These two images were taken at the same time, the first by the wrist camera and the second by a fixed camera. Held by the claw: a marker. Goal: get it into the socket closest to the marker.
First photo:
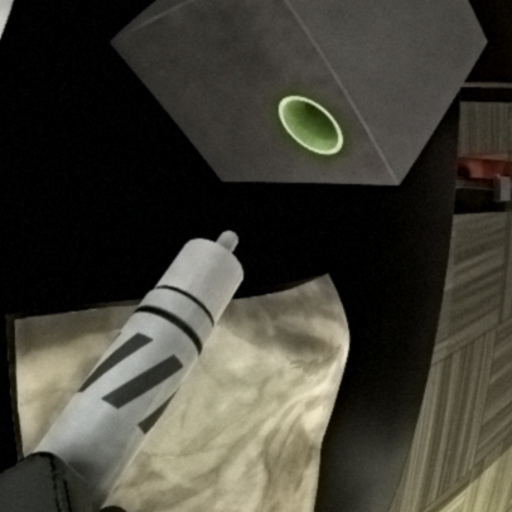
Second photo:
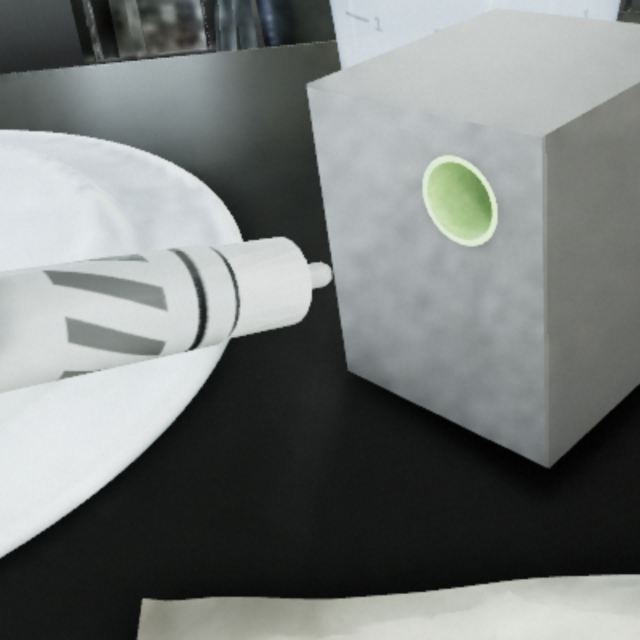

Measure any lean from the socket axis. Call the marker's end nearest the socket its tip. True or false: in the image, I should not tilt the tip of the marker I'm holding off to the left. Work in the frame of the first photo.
True

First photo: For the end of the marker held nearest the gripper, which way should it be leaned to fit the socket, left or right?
left

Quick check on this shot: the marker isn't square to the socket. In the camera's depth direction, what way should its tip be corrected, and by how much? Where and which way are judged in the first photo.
Toward the camera, 16°

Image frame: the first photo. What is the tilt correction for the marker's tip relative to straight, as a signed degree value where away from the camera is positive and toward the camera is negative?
-16°

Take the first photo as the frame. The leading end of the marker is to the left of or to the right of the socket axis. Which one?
Right

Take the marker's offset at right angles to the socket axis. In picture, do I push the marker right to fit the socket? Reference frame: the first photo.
No
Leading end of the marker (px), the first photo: [232, 233]
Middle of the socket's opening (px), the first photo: [310, 125]
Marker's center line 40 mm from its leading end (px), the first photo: [102, 428]
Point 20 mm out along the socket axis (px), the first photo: [250, 197]
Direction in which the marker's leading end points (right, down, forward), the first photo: [0.53, -0.71, 0.46]
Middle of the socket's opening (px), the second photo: [458, 201]
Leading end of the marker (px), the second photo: [329, 273]
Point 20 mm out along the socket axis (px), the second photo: [365, 255]
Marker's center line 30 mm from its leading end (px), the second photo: [116, 311]
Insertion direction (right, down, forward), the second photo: [0.69, -0.43, 0.58]
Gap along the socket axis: 28 mm
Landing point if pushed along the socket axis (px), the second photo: [464, 195]
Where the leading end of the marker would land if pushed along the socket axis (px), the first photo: [317, 129]

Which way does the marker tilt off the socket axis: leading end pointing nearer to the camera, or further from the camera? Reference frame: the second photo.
Further

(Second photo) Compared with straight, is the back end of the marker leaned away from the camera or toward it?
Toward the camera

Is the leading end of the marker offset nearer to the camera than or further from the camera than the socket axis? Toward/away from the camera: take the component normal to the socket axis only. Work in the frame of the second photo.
Nearer

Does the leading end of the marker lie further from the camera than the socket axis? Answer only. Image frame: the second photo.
No
